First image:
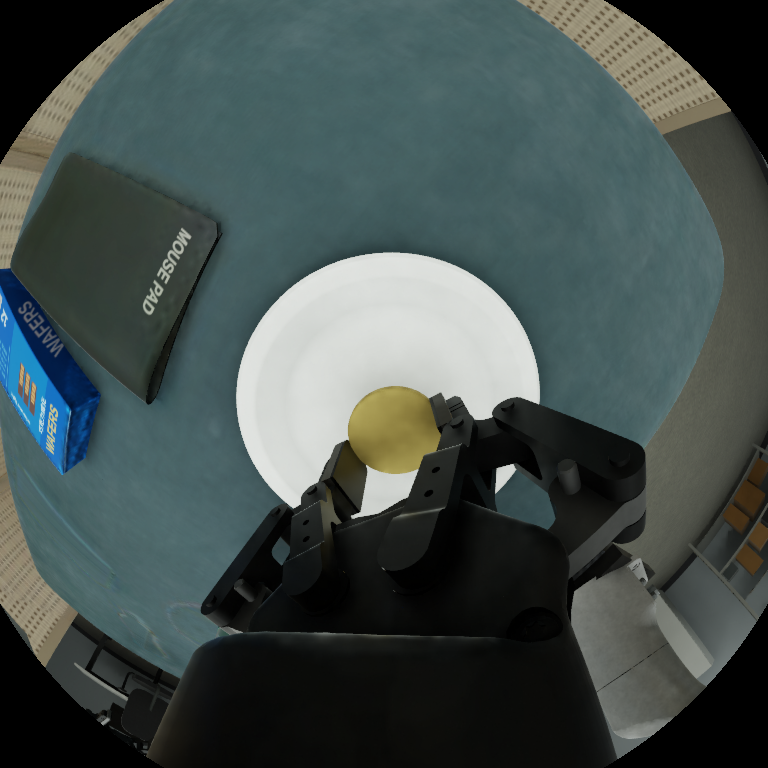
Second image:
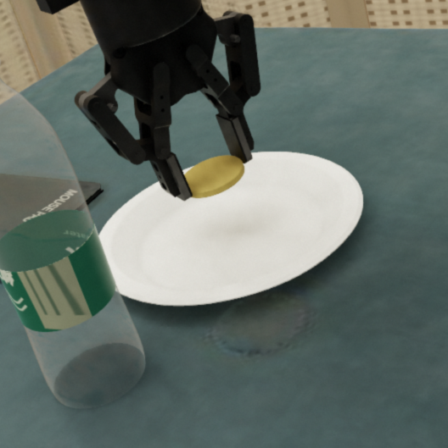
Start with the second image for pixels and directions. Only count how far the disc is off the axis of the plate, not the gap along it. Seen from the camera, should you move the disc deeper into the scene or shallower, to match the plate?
Shallower
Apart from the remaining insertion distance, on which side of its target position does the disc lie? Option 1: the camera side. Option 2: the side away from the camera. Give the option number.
2
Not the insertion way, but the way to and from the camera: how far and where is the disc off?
8.4 mm too far from the camera
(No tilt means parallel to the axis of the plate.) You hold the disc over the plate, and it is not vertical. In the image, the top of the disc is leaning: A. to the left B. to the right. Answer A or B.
A
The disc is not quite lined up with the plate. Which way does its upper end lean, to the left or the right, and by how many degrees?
To the left, 5.7°
